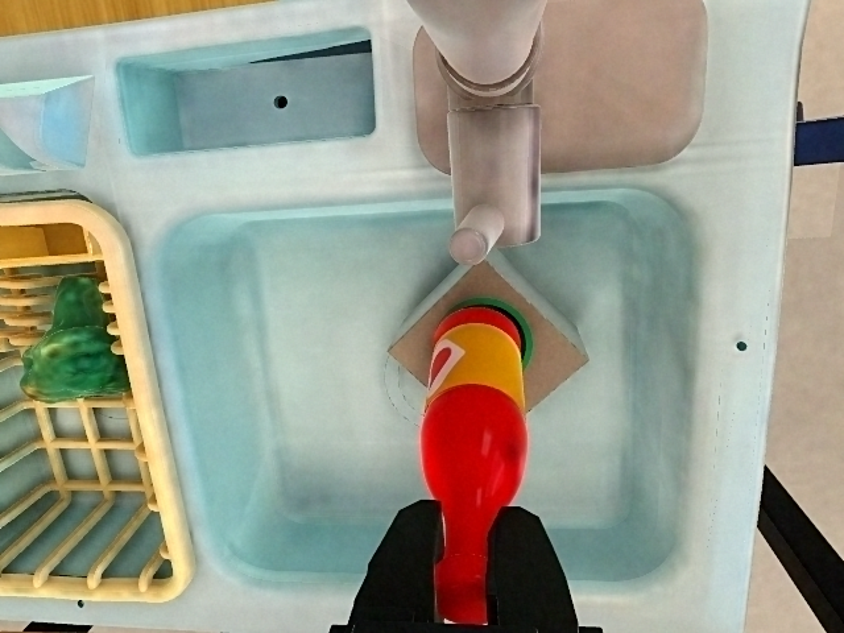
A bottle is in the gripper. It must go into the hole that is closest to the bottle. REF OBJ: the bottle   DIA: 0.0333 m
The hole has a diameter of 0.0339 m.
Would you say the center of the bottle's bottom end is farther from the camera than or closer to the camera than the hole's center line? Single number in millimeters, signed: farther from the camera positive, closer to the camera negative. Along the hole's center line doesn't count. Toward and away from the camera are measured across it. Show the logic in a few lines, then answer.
Leading end at x=477, y=342, hole at x=482, y=345
Gap along the axis ≈ 4.8 mm
Pushed straight in, it lands at x=477, y=337
Its miss has a component of 6.5 px closer to the camera
Scale that way ≈ 2.37 px/mm
Offset = 6.5 / 2.37 = 2.7 mm
So: -2.7

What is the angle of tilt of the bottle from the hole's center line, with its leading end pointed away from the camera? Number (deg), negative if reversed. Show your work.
Leading end at x=477, y=342
50 mm back along its center line: x=474, y=430
If it were straight, that would be at x=470, y=396
The difference has a component of 35.2 px farther from the camera
At about 2.9 px/mm, that's 35.2 / 2.9 = 12.1 mm
Its tail end leans asin(12.1 / 50) = 14° that way, so its leading end points closer to the camera
So: -14

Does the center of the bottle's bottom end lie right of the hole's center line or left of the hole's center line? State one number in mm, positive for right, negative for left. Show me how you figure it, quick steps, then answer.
Leading end at x=477, y=342, hole at x=482, y=345
Gap along the axis ≈ 4.8 mm
Pushed straight in, it lands at x=477, y=337
Its miss has a component of 6.0 px left
Scale that way ≈ 2.53 px/mm
Offset = 6.0 / 2.53 = 2.4 mm
So: -2.4

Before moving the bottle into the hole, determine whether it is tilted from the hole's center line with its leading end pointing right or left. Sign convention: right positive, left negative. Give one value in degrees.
-2

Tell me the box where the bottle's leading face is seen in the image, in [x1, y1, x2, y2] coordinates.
[434, 305, 519, 376]

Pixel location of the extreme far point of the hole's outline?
x=478, y=384

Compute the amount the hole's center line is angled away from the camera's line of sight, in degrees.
20 degrees

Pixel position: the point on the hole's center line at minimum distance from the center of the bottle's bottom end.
x=482, y=349
